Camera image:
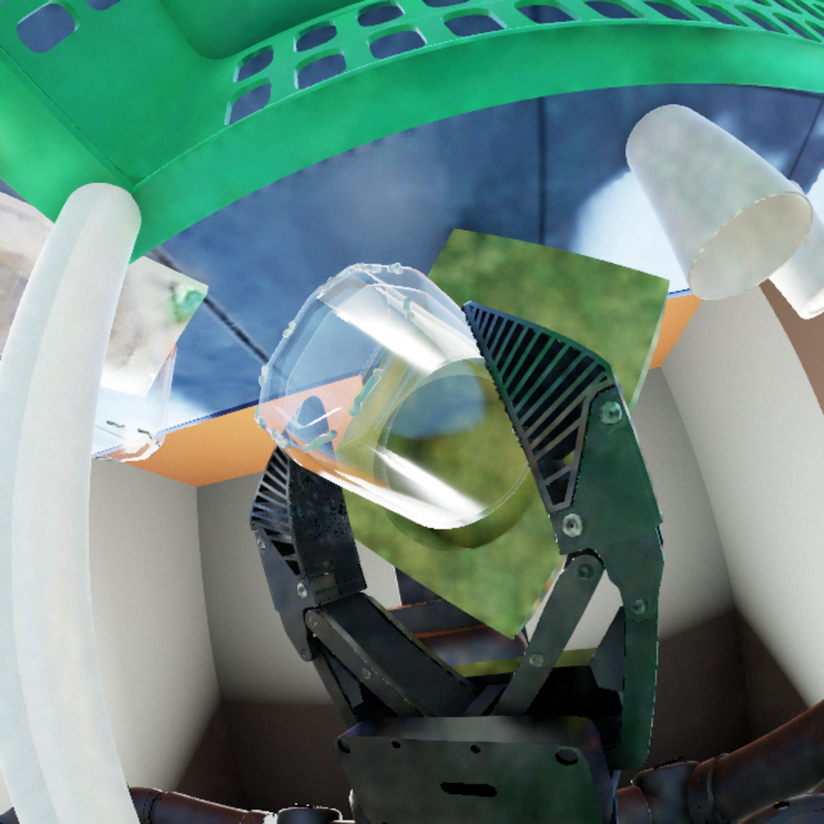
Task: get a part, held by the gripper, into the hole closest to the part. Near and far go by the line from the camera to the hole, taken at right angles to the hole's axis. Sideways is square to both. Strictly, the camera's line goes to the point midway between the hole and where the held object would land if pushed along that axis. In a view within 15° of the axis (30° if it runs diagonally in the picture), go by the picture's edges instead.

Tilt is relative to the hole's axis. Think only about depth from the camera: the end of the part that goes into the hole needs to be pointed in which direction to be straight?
Away from the camera

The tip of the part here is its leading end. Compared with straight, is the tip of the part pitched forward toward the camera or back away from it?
The tip is pitched forward toward the camera.

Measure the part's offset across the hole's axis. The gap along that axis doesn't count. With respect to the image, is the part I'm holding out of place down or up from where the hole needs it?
up

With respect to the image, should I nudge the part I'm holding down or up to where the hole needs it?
down
